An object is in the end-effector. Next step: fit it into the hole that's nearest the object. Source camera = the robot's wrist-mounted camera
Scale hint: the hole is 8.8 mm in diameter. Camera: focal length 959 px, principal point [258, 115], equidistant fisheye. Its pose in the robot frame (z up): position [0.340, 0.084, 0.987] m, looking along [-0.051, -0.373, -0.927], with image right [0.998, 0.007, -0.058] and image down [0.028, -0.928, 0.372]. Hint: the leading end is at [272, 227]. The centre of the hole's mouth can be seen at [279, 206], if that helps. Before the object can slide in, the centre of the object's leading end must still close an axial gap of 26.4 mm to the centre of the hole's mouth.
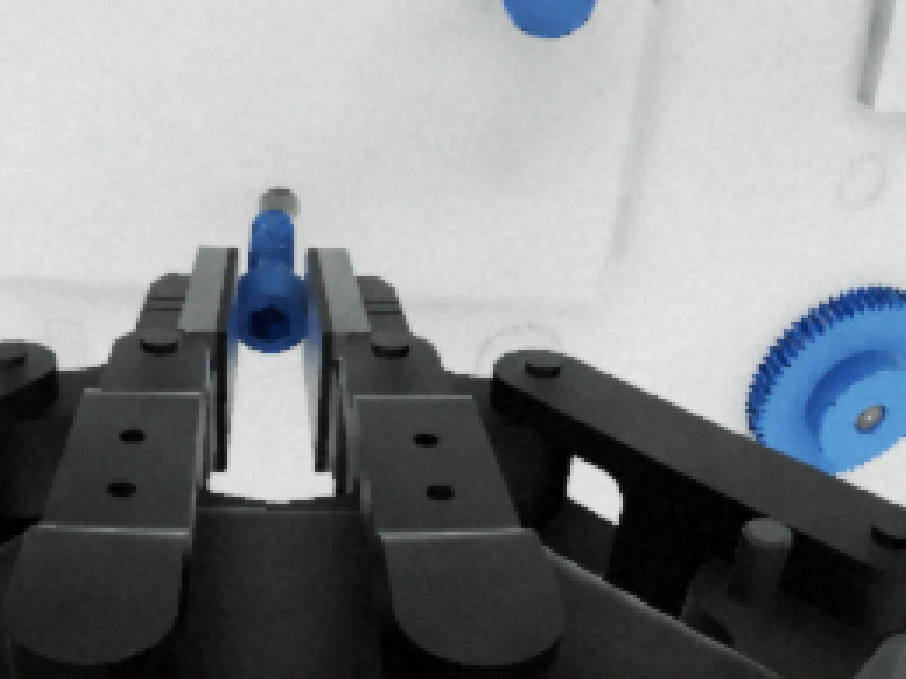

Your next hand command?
Swing the object's back end 5° toward the camera, pivoting on its leading end. Shift the object 1 mm right and 9 mm away from the camera. Then push it straight in.
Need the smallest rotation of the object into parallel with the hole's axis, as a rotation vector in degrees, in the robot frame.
[-5, -2, 0]
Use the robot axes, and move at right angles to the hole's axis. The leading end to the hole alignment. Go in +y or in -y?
-y
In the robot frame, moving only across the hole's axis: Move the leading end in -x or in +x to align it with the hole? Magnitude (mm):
0 mm
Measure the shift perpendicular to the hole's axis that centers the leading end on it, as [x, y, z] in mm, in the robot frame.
[0.3, -9.1, 0.0]
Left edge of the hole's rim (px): [258, 204]
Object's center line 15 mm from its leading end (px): [271, 275]
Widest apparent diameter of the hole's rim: 41 px
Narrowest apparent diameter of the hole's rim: 37 px
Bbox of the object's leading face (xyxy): [251, 209, 295, 245]
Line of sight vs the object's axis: 34°
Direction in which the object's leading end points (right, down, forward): [0.03, -0.45, 0.89]
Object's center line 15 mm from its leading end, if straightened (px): [269, 269]
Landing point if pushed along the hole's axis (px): [278, 167]
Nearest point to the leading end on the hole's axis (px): [273, 269]
